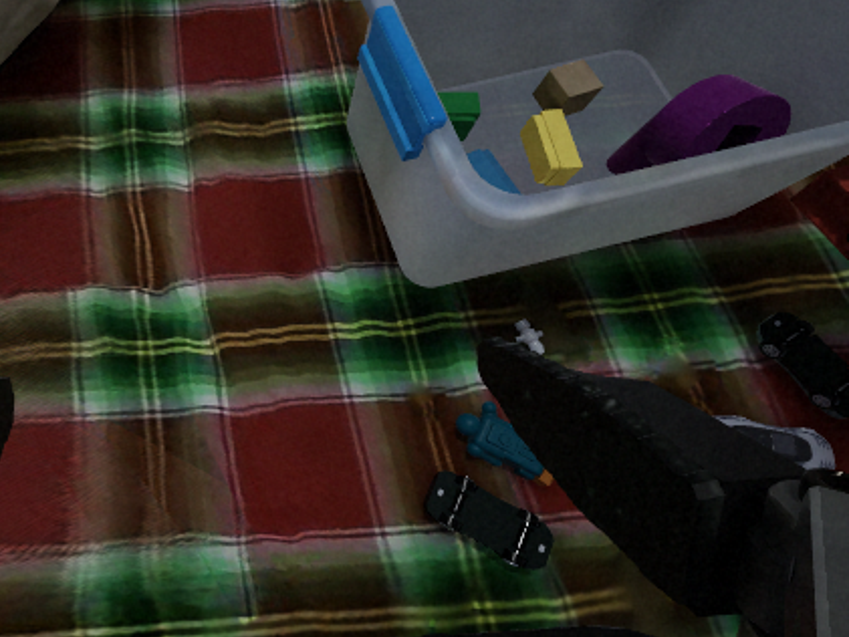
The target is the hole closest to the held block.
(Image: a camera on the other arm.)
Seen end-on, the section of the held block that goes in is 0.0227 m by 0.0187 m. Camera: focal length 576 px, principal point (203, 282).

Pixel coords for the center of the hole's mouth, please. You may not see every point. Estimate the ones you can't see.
(734, 145)

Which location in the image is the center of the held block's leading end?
(824, 180)

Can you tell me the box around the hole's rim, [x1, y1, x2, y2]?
[705, 124, 765, 165]

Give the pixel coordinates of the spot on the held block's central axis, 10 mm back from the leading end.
(840, 196)

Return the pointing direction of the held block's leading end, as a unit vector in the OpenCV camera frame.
[-0.23, -0.84, 0.50]

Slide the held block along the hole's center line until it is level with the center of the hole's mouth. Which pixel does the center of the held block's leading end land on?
(738, 133)

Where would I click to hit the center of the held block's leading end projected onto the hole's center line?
(818, 193)

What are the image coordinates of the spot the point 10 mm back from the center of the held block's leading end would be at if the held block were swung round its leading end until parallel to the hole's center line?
(843, 191)

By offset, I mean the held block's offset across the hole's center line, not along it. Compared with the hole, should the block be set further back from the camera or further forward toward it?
Further back

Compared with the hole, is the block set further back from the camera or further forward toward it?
Further forward

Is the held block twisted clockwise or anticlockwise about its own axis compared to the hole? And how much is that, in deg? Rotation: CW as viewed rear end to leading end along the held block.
Anticlockwise, 15 degrees

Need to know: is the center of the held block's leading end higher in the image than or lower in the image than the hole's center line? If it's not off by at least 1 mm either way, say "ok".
Higher

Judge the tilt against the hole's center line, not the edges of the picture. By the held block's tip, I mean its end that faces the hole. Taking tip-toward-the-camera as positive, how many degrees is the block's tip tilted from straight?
13 degrees

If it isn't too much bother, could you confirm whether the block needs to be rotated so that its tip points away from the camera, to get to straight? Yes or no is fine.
Yes

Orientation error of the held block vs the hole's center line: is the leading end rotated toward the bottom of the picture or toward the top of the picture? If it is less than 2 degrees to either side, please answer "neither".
Up
